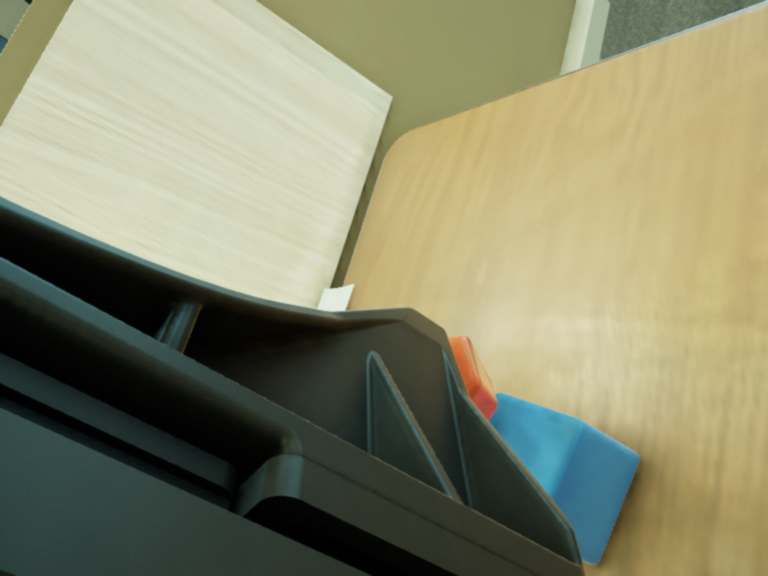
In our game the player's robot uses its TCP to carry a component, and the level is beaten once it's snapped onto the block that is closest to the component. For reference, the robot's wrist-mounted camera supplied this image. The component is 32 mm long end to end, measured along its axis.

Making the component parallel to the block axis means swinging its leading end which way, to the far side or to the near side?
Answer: far side
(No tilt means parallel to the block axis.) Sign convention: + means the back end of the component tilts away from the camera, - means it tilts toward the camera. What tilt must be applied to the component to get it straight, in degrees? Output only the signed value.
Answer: -5
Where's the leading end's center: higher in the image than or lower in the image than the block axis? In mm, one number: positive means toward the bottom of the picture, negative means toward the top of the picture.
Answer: -7.9
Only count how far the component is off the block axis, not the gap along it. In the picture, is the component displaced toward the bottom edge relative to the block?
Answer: No
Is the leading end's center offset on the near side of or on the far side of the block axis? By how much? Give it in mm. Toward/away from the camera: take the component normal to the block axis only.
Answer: far side, 12.2 mm
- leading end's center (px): [476, 407]
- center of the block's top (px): [510, 459]
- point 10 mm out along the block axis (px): [485, 448]
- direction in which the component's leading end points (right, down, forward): [0.75, 0.43, 0.51]
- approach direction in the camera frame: [0.70, 0.43, 0.58]
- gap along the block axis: 5.8 mm
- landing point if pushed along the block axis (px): [489, 414]
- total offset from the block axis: 14.5 mm
